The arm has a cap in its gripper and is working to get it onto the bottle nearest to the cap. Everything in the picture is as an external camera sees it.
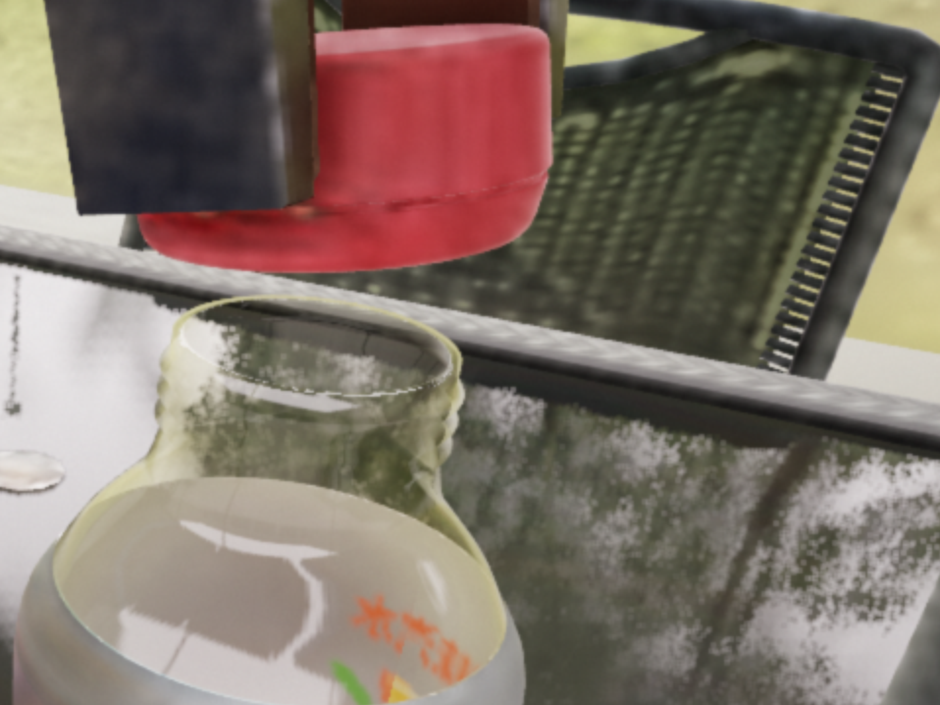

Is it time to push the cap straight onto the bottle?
Not yet. Swing the cap's rear end 8° right and 4° towards the camera, pivoting on its bottom. Then guide it straight on.
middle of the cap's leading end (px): (330, 235)
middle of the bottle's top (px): (314, 341)
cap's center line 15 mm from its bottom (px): (335, 74)
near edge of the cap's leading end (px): (320, 277)
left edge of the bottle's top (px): (171, 324)
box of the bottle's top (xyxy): [171, 295, 462, 396]
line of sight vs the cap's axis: 79°
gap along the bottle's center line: 11 mm
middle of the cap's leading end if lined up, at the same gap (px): (332, 235)
